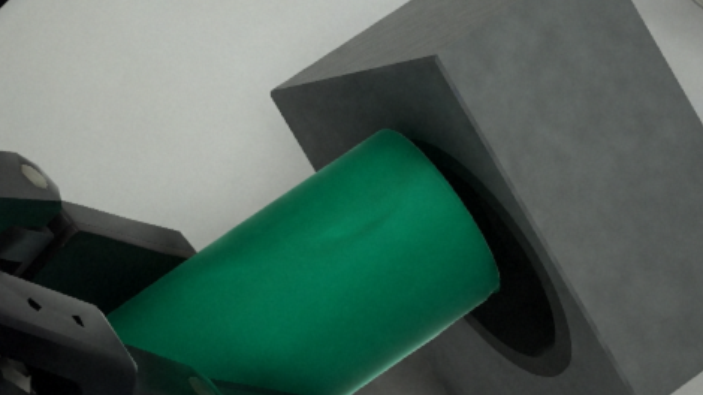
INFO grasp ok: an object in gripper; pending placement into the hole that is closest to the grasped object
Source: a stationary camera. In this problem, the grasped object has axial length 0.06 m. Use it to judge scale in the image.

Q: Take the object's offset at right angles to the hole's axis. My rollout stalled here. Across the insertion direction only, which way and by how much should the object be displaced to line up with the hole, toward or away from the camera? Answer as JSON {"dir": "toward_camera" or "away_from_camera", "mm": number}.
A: {"dir": "away_from_camera", "mm": 6}

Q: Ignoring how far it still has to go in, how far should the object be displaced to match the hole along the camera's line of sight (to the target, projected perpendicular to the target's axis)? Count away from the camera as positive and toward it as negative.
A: +6 mm

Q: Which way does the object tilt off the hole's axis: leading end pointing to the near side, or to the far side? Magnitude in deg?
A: 7.7° to the near side

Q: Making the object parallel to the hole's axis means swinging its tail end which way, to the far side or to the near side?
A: near side
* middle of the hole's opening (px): [478, 259]
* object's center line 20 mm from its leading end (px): [336, 282]
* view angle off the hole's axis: 69.9°
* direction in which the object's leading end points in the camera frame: [0.81, -0.55, 0.19]
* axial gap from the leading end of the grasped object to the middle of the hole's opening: 2 mm
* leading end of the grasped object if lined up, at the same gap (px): [466, 267]
